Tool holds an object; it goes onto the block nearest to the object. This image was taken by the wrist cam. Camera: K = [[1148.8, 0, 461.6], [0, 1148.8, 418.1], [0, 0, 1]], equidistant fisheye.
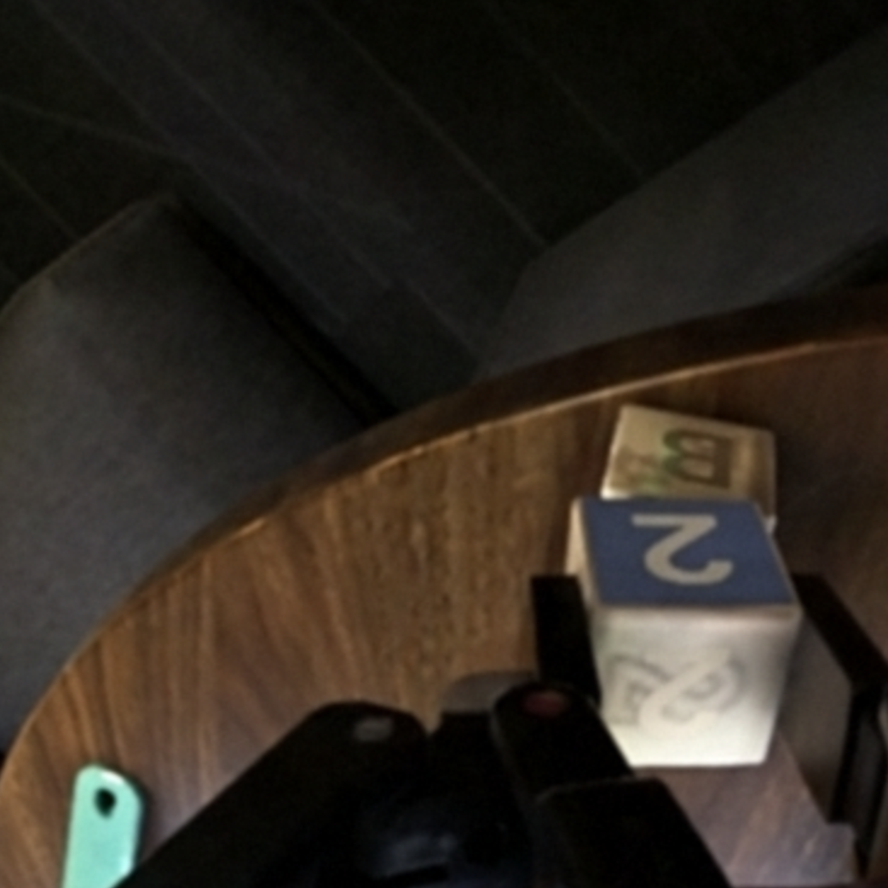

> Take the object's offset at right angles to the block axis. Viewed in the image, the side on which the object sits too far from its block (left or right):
Left

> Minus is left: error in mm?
-3.0 mm

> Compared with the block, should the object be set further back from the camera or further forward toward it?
Further back

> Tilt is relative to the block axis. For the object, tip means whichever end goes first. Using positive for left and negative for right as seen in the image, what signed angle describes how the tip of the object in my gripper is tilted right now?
13°

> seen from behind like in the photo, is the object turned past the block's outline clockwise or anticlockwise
anticlockwise

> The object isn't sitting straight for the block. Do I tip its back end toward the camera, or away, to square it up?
Away
